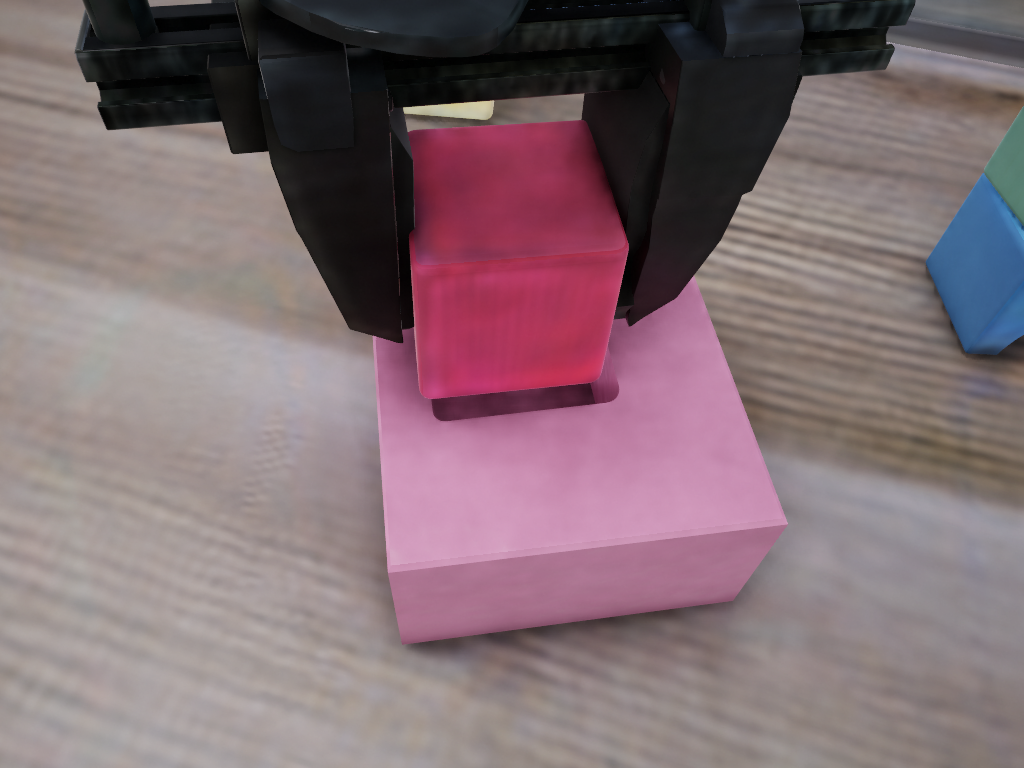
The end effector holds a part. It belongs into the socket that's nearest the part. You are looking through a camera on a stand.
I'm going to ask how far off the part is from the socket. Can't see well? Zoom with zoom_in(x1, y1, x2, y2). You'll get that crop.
zoom_in(300, 150, 700, 550)
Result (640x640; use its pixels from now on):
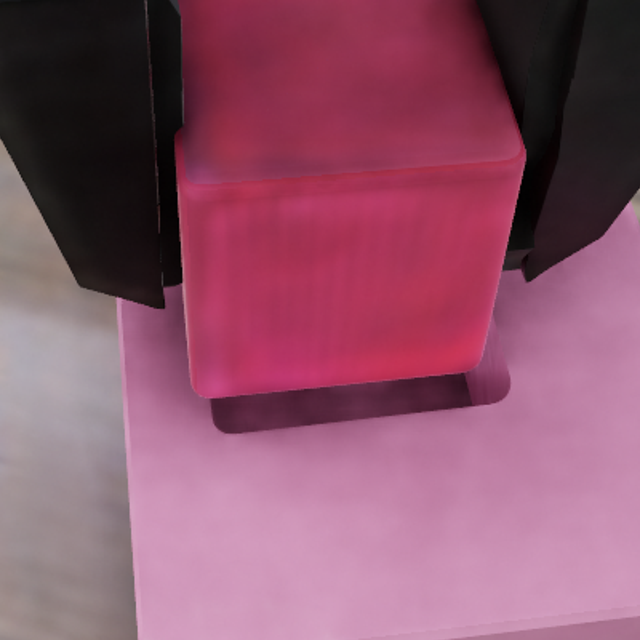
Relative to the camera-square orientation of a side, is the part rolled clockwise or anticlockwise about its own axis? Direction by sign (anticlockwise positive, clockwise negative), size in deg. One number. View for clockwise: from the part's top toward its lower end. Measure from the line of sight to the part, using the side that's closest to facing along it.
+10
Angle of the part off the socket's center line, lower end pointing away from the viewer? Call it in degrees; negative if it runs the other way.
-1
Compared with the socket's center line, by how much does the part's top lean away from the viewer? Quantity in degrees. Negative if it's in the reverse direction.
+1
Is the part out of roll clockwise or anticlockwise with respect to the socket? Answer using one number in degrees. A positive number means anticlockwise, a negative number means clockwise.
-1
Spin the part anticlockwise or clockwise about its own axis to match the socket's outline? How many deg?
anticlockwise, 1°
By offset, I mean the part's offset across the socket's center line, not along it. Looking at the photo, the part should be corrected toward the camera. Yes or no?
No
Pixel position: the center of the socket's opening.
x=344, y=297
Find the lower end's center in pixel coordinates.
x=321, y=277
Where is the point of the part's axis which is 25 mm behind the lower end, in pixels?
x=330, y=95
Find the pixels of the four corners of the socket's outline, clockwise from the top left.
x=187, y=199, x=455, y=179, x=517, y=405, x=214, y=435
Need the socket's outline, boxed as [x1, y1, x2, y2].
[187, 179, 517, 435]
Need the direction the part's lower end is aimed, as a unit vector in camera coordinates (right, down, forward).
[-0.04, 0.60, 0.80]
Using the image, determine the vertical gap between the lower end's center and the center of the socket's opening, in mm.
5.5 mm
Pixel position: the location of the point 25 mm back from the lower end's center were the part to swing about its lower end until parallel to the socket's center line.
x=331, y=100
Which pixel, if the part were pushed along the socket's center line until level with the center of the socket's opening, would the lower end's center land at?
x=320, y=309
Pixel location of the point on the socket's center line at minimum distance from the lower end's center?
x=346, y=264
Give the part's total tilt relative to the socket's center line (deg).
1°
